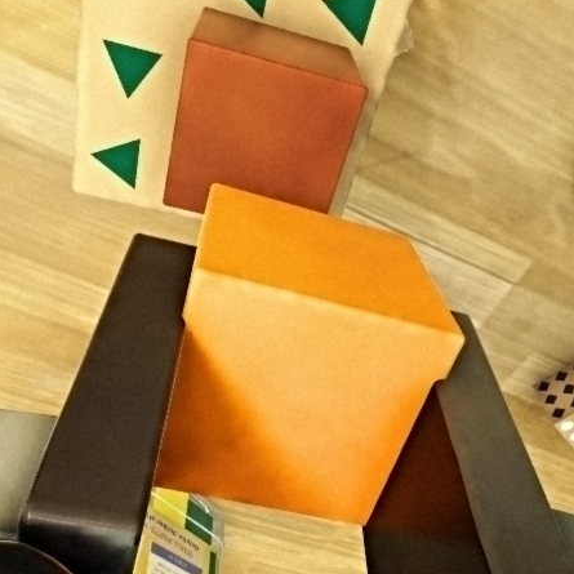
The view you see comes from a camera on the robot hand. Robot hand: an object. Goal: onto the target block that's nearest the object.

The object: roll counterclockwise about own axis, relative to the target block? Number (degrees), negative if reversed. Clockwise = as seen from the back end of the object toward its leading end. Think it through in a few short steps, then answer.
Across its leading end, its midline runs from [189, 275] to [373, 321]
Matched to the target block, that would run from [188, 278] to [374, 318]
So it's rolled about 2° clockwise
Answer: -2
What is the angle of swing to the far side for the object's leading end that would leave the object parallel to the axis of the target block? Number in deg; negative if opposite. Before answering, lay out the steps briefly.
Leading end at [284, 299]
20 mm back along its center line: [291, 385]
If it were straight, that would be at [288, 401]
The difference has a component of 14.8 px to the near side
At about 7.14 px/mm, that's 14.8 / 7.14 = 2.1 mm
Its back end leans asin(2.1 / 20) = 6° that way, so its leading end points to the far side
Answer: -6
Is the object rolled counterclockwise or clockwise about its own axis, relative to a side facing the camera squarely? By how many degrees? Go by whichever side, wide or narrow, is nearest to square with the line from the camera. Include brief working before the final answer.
Across its leading end, its midline runs from [189, 275] to [373, 321]
Square to the camera, that would run from [188, 307] to [380, 291]
So it's rolled about 21° clockwise
Answer: clockwise, 21 degrees
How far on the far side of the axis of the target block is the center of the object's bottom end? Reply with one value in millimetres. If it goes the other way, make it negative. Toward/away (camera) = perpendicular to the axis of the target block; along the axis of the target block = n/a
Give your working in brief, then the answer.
Leading end at [284, 299], target block at [260, 150]
Gap along the axis ≈ 21.4 mm
Pushed straight on, it lands at [281, 226]
Its miss has a component of 76.2 px to the far side
Scale that way ≈ 6.2 px/mm
Offset = 76.2 / 6.2 = 12.3 mm
Answer: +12.3
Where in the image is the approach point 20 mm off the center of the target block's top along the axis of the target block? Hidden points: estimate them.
[259, 208]
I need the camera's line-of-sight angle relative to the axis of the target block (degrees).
20 degrees
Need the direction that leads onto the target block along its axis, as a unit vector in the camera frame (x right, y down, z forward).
[-0.03, -0.60, 0.80]
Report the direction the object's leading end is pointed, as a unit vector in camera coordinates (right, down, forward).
[-0.04, -0.52, 0.85]
